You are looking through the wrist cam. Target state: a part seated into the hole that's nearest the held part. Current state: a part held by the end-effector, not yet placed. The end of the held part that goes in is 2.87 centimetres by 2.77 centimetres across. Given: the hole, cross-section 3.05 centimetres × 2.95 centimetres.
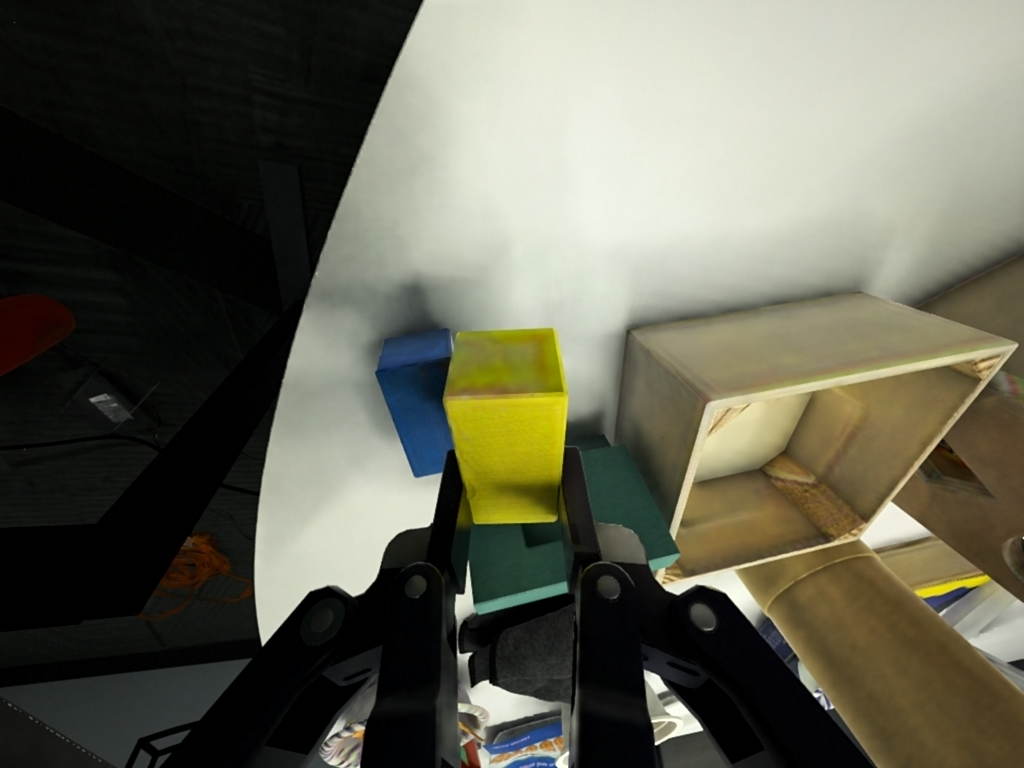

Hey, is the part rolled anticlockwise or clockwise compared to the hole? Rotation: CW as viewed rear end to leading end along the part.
clockwise
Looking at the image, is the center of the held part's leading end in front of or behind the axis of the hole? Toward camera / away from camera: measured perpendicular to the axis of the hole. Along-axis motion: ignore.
in front
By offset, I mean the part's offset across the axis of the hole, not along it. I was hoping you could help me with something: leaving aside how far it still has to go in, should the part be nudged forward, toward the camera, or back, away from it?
back
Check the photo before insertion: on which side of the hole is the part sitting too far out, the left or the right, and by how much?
The left, 14.7 mm
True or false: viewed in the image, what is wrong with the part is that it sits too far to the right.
False
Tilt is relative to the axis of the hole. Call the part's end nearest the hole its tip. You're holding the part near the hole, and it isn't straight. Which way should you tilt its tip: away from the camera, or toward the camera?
away
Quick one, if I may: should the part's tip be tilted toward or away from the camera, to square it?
Away
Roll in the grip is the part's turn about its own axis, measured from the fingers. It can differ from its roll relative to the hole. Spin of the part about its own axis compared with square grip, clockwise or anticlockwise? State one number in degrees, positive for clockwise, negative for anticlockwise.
-0.8
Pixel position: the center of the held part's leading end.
(514, 487)
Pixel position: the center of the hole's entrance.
(551, 507)
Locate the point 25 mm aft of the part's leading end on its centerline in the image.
(510, 444)
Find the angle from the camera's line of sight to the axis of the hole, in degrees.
23.3°
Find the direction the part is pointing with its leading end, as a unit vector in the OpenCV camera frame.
[0.05, 0.74, 0.67]
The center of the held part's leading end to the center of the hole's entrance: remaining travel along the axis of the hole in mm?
35.5 mm
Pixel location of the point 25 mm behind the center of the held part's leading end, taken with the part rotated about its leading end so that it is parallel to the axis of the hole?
(510, 450)
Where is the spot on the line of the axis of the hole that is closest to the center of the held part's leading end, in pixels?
(554, 468)
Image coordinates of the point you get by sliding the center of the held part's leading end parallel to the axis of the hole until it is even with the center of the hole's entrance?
(518, 524)
